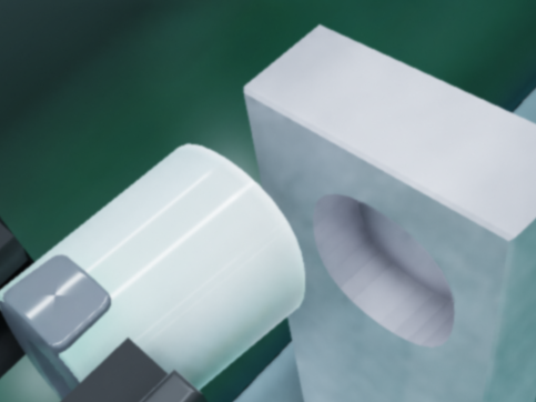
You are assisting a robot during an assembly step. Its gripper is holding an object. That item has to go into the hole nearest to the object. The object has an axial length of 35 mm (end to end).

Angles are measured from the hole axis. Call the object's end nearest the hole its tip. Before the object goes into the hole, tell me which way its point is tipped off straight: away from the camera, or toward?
Away
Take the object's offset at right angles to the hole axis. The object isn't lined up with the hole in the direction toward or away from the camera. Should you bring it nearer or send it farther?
Farther
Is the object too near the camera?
Yes
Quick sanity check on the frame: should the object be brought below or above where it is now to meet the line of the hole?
Below
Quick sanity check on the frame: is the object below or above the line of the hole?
Above
